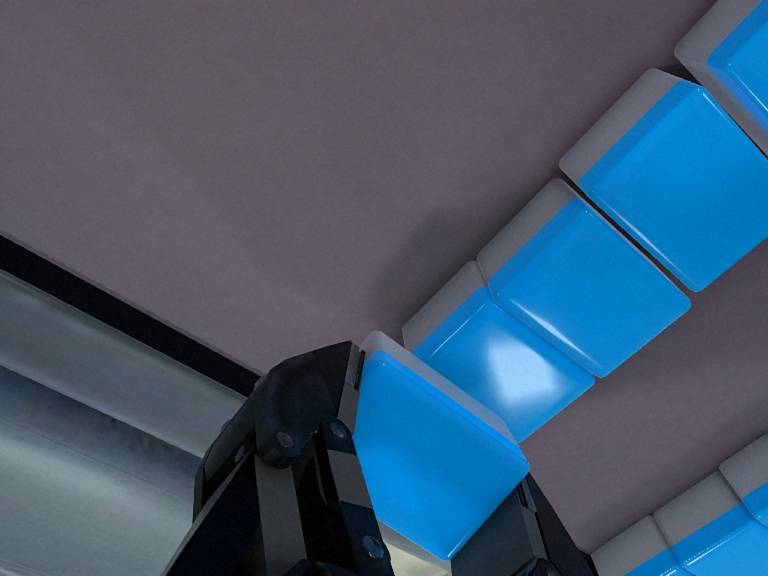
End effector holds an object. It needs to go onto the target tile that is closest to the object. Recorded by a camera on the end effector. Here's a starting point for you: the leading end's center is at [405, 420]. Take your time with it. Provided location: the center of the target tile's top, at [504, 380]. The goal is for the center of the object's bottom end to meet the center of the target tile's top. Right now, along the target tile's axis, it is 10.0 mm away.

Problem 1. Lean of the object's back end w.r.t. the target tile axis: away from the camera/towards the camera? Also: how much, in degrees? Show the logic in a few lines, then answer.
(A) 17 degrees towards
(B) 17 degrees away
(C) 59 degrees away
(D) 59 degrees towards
If it were straight, the object would be seen about 44° from end-on
It's seen about 27° from end-on
Its back end leans 44 - 27 = 17° towards the camera, so its leading end points away from the camera
=> A
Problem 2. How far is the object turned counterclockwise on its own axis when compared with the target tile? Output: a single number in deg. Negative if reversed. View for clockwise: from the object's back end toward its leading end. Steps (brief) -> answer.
Across its leading end, its midline runs from [368, 464] to [442, 374]
Matched to the target tile, that would run from [367, 463] to [443, 375]
So it's rolled about 1° counterclockwise
=> +1
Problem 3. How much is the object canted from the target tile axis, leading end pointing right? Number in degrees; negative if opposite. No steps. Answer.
-5
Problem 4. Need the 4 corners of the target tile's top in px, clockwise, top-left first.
[406, 377], [489, 299], [600, 383], [517, 448]
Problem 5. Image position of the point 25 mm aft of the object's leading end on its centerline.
[414, 464]
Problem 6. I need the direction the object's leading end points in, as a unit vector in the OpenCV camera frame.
[-0.07, -0.23, 0.97]
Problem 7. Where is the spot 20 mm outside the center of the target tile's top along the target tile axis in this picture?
[521, 425]
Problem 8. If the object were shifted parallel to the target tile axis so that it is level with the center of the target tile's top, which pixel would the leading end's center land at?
[402, 397]
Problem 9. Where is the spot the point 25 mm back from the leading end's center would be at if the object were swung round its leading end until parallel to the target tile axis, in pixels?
[413, 487]
